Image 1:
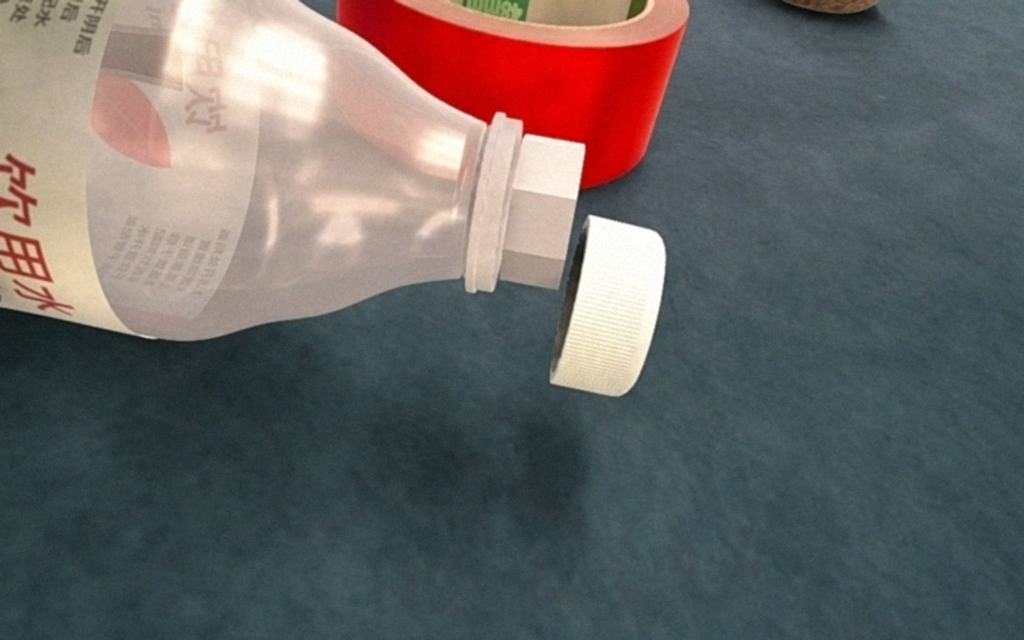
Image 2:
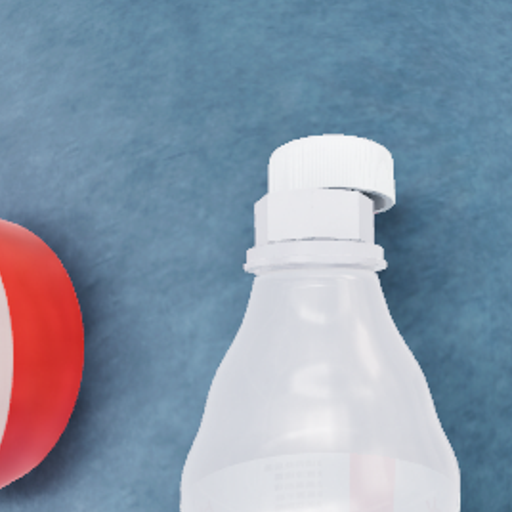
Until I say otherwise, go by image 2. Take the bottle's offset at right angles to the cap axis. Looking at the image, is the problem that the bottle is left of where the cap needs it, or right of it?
It's left of it.
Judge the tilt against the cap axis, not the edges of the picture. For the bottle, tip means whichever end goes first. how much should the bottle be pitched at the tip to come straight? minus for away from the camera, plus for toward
-3°
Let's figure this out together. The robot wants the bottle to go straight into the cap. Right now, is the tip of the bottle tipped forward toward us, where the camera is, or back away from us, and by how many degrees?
Forward toward us, 3 degrees.
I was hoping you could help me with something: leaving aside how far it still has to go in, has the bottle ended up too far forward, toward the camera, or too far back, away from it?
forward
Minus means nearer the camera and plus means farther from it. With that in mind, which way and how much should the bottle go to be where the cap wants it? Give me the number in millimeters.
+15.0 mm
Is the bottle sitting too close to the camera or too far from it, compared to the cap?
Too close
